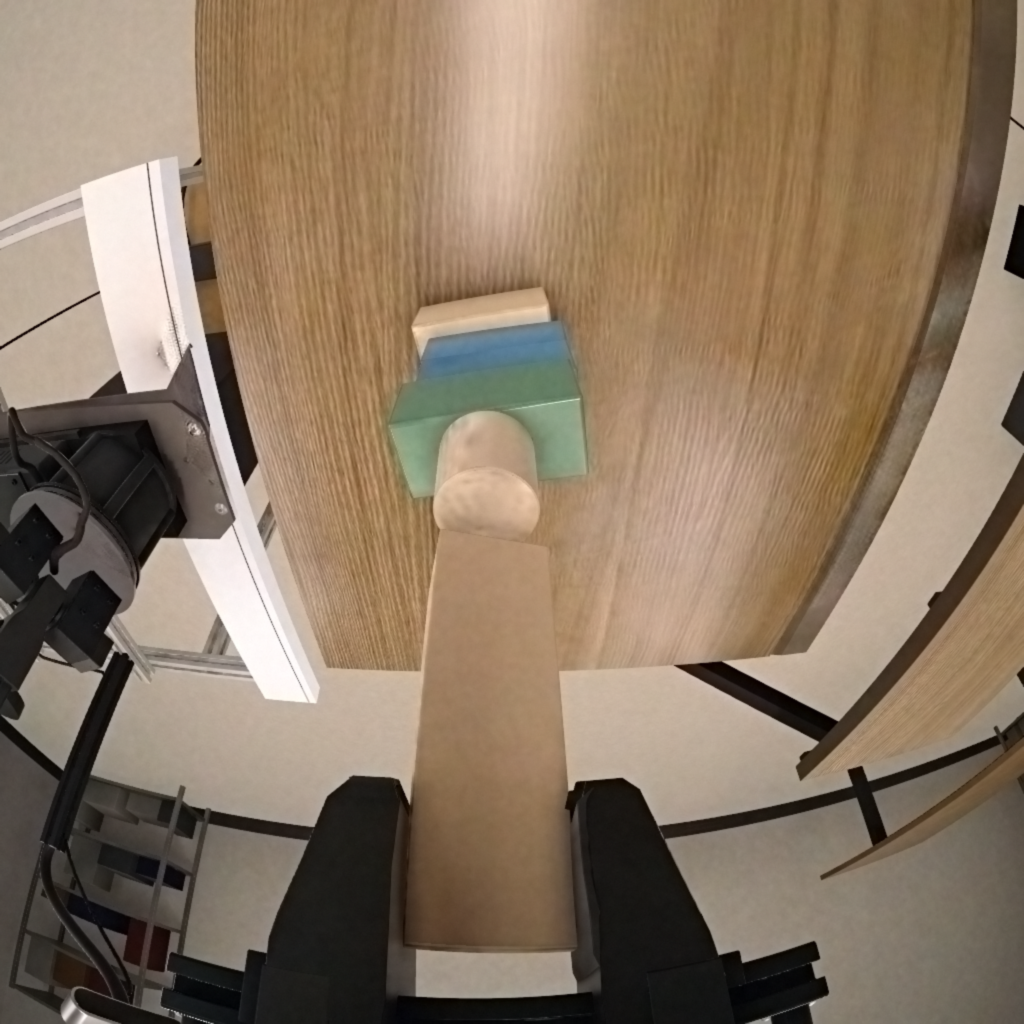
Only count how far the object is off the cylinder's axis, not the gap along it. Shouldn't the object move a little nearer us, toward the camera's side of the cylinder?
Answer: Yes
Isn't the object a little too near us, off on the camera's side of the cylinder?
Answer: No
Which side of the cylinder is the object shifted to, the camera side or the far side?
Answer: The far side, 6.6 mm.
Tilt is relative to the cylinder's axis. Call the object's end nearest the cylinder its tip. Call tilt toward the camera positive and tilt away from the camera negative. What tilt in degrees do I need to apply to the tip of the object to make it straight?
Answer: +4°
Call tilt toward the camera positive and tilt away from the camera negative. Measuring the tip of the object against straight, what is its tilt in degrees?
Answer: -4°
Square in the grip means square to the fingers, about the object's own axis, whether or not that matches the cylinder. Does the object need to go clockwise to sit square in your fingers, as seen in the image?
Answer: No
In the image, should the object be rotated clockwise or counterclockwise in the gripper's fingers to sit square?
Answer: counterclockwise
